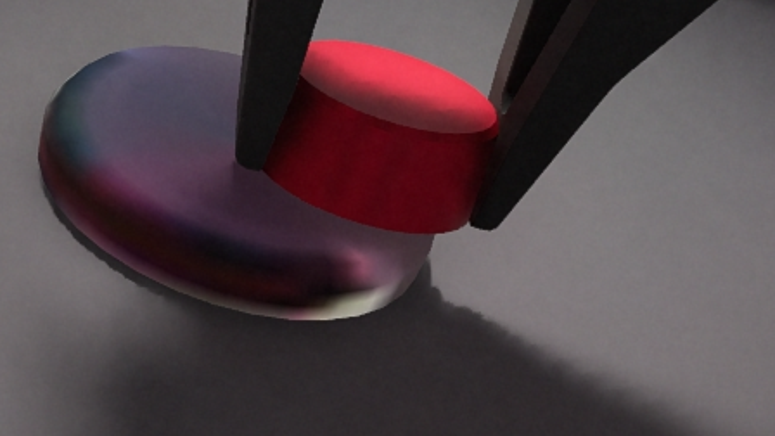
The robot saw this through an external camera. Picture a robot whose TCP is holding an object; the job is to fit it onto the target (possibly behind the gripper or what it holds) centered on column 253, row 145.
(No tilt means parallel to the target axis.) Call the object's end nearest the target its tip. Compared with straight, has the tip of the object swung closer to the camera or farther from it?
closer

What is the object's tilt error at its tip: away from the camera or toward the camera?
The tip is off by 8.8° toward the camera.

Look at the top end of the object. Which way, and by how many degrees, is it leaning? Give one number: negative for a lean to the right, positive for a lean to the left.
+2.6°

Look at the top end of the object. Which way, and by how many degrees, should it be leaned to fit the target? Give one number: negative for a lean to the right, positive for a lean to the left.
-2.6°

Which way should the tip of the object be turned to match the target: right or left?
Left

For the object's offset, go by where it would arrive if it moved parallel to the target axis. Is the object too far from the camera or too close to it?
Too close to the camera, by 6.1 mm.

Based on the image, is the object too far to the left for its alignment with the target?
No

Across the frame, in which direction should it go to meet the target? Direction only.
left

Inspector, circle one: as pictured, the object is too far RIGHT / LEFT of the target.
Right
